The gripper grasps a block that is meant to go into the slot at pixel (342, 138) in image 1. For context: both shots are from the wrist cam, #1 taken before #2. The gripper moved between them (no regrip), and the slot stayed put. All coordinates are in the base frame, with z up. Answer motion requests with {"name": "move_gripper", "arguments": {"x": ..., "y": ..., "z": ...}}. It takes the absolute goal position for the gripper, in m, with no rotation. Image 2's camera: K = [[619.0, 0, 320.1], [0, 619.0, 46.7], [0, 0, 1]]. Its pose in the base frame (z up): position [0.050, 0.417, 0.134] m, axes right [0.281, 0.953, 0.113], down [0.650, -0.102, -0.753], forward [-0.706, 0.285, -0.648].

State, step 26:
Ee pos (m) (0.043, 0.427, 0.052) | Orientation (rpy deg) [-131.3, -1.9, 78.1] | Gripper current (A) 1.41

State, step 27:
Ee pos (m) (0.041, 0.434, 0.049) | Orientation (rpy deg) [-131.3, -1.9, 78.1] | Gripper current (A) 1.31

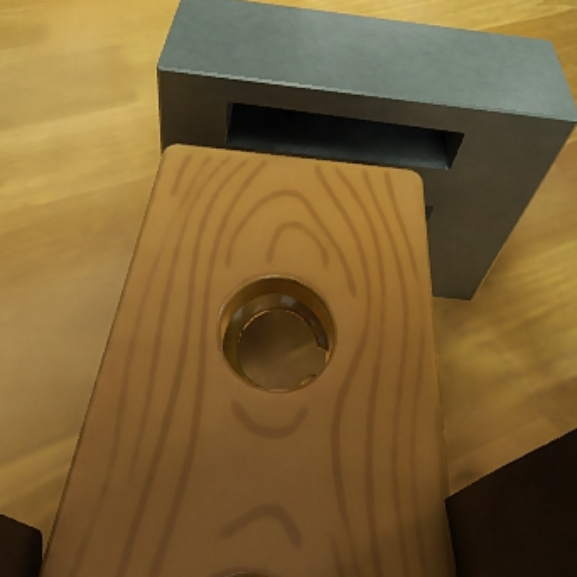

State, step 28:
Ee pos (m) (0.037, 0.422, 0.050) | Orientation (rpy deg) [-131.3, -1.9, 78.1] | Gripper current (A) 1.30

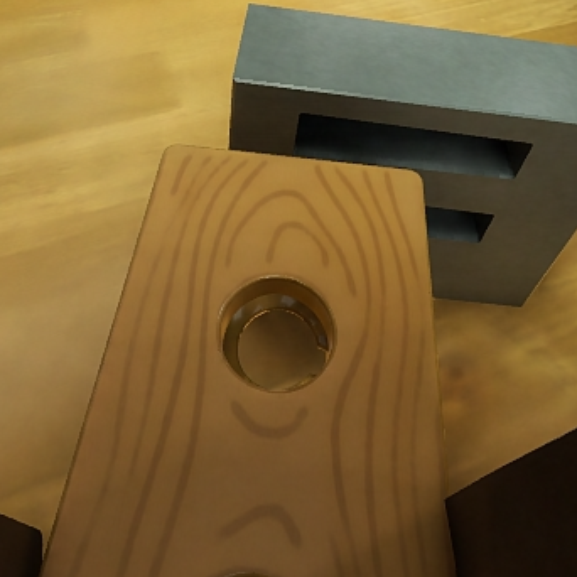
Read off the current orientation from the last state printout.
[-131.3, -1.9, 78.1]
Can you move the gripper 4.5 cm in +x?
{"name": "move_gripper", "arguments": {"x": 0.082, "y": 0.422, "z": 0.050}}
